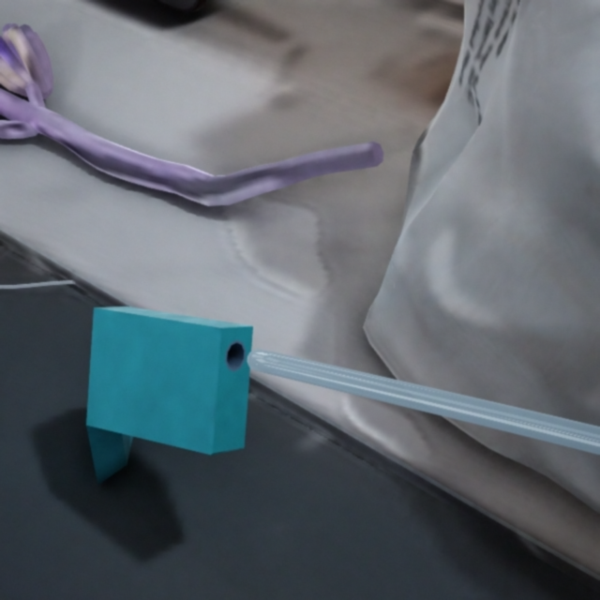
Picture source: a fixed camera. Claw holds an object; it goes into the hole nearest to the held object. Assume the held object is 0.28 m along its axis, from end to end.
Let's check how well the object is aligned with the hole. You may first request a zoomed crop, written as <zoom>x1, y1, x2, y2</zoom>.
<zoom>210, 310, 340, 440</zoom>
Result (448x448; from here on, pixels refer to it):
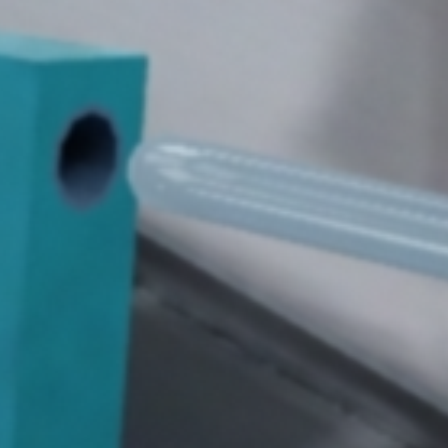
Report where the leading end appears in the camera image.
(139, 165)
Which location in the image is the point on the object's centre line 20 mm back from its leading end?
(313, 206)
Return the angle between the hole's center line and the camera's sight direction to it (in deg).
52°
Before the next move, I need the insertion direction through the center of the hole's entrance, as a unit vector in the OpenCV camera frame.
[-0.80, -0.11, 0.58]
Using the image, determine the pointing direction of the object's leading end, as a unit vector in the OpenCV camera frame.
[-0.77, -0.15, 0.62]
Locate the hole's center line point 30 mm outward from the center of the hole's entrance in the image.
(365, 206)
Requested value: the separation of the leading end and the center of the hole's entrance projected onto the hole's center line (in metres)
0.0011 m
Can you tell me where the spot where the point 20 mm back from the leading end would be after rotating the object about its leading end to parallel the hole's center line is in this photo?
(321, 197)
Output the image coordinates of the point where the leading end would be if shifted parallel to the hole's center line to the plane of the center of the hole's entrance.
(130, 164)
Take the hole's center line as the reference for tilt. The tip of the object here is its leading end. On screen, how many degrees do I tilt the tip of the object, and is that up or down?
2°, down
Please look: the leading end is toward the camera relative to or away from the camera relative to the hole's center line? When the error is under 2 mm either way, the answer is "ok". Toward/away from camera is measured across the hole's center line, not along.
Away
